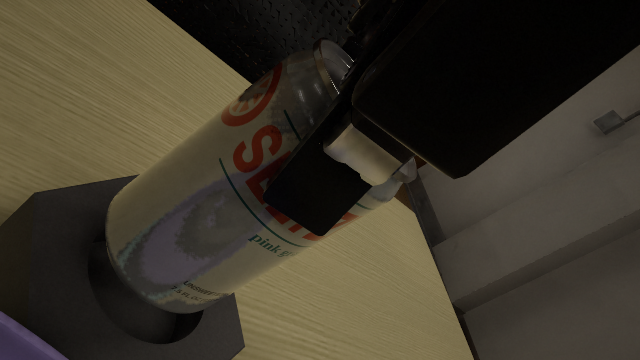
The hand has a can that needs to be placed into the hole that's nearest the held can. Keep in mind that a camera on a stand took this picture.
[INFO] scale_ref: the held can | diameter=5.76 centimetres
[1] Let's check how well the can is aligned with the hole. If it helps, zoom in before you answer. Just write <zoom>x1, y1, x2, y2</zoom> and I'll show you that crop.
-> <zoom>0, 30, 330, 360</zoom>
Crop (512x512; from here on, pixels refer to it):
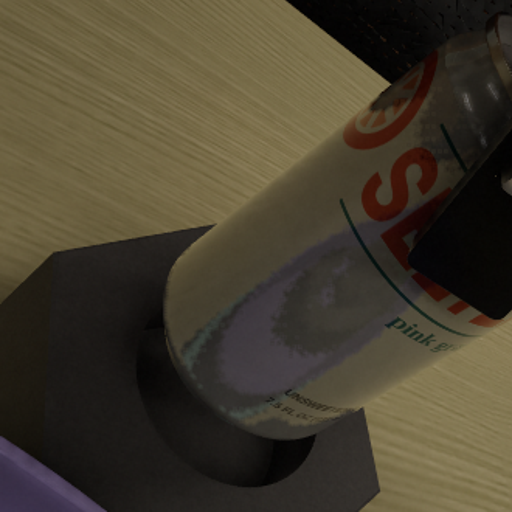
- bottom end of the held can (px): (244, 347)
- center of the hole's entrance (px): (236, 384)
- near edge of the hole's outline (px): (163, 439)
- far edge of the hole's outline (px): (292, 341)
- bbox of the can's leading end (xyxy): [162, 268, 314, 434]
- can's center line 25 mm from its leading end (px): (309, 302)
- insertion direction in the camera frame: [-0.76, 0.53, 0.37]
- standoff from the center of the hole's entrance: 16.0 mm
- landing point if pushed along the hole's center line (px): (207, 375)
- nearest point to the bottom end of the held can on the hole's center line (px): (273, 357)
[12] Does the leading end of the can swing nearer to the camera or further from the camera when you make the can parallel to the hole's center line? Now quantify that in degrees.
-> 0°
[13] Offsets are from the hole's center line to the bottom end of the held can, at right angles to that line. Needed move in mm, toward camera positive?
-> -6.4 mm
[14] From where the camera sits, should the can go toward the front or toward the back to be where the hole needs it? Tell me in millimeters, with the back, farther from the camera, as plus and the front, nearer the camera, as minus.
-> +6.4 mm
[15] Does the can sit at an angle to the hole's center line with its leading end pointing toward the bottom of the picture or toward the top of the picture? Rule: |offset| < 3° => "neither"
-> neither
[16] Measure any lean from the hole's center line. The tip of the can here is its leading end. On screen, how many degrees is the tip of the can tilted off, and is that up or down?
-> 2°, up
